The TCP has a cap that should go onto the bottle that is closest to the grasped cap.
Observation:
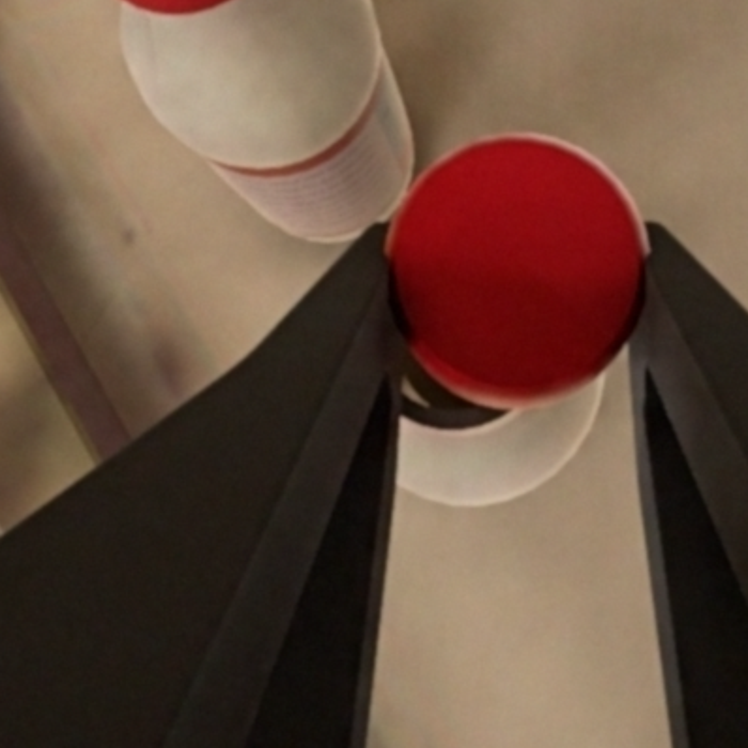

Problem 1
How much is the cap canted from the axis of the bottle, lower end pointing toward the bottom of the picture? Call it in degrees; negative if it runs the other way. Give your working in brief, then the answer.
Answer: Lower end at (516, 280)
10 mm back along its center line: (517, 266)
If it were straight, that would be at (517, 265)
The difference has a component of 0.4 px toward the bottom of the picture
At about 10.72 px/mm, that's 0.4 / 10.72 = 0.0 mm
Its back end leans asin(0.0 / 10) = 0° that way
Final answer: 0

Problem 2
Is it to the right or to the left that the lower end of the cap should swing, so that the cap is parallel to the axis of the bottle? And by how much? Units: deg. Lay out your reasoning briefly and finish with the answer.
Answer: Lower end at (516, 280)
10 mm back along its center line: (517, 266)
If it were straight, that would be at (517, 265)
The difference has a component of 0.0 px to the left
At about 10.57 px/mm, that's 0.0 / 10.57 = 0.0 mm
Its back end leans asin(0.0 / 10) = 0° that way
Final answer: 0°

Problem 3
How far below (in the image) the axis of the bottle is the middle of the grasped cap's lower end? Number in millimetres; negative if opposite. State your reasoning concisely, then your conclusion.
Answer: Lower end at (516, 280), bottle at (455, 324)
Gap along the axis ≈ 5.2 mm
Pushed straight on, it lands at (516, 286)
Its miss has a component of 38.0 px toward the top of the picture
Scale that way ≈ 9.62 px/mm
Offset = 38.0 / 9.62 = 4.0 mm
Final answer: -4.0
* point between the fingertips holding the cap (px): (516, 268)
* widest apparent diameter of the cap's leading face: 249 px
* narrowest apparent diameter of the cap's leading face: 243 px
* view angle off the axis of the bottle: 6°
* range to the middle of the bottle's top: 12.2 cm
